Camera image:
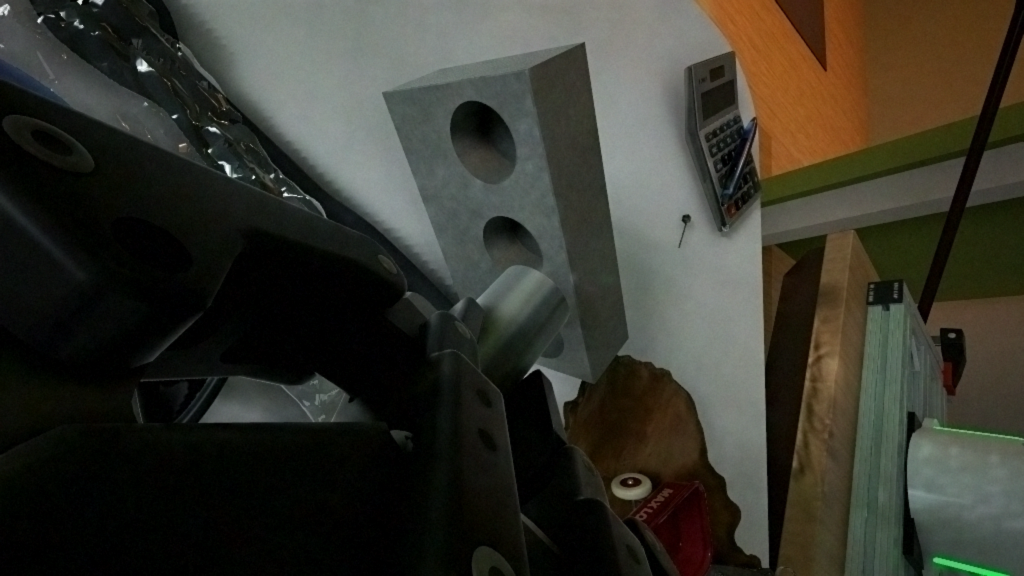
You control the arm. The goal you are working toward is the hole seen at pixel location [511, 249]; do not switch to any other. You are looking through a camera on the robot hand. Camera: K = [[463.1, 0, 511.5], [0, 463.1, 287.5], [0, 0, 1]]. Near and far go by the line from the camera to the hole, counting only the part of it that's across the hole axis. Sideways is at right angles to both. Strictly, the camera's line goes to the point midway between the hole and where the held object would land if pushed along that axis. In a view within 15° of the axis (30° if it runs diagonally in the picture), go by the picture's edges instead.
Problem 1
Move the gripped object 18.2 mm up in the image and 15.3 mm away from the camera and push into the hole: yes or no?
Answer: No. Swing the gripped object's back end 4° up in the image and 5° toward the camera, pivoting on its leading end. Then make that move, and push it straight in.

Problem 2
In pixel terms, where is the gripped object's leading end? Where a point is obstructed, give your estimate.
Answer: [536, 295]

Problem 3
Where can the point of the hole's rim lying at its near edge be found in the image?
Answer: [529, 231]

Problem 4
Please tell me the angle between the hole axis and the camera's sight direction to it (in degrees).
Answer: 51°

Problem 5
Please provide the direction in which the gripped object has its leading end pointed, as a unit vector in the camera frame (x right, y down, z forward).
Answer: [0.58, -0.64, 0.50]

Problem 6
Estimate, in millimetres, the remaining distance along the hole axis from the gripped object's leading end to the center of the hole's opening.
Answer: 17.6 mm

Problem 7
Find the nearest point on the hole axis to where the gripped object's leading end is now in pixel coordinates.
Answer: [483, 273]

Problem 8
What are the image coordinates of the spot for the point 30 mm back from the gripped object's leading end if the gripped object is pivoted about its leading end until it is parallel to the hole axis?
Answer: [480, 350]

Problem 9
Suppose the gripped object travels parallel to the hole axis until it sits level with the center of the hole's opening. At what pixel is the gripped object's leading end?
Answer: [564, 267]

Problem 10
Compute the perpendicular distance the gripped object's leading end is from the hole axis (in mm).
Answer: 23.8 mm
